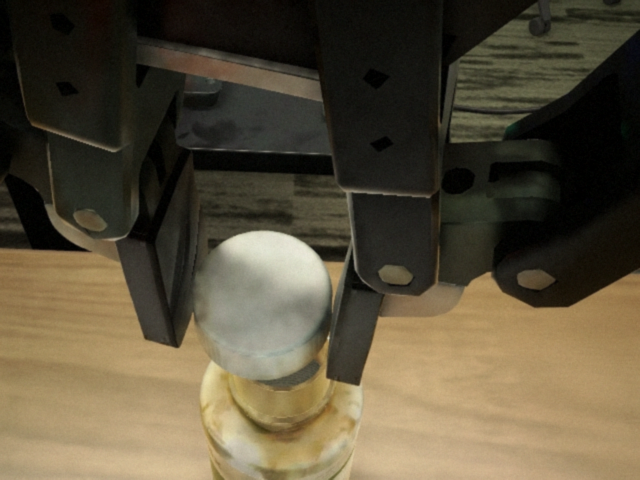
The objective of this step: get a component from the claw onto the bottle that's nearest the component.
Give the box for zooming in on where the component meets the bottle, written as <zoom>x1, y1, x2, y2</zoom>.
<zoom>150, 170, 460, 480</zoom>
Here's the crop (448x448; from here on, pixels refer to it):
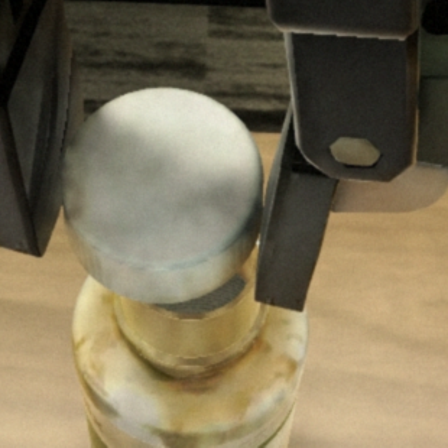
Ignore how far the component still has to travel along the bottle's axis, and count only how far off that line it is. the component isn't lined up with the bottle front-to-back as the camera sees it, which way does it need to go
back, away from the camera
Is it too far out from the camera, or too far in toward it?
Too far in toward the camera, 6.2 mm.
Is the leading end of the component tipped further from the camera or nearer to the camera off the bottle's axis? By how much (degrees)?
Further, 11 deg
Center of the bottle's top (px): (191, 257)
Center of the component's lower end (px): (163, 209)
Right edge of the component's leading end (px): (262, 208)
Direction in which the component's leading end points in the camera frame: [-0.06, 0.50, 0.87]
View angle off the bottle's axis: 33 deg
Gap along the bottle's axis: 22.3 mm
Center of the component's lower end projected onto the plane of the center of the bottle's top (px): (166, 291)
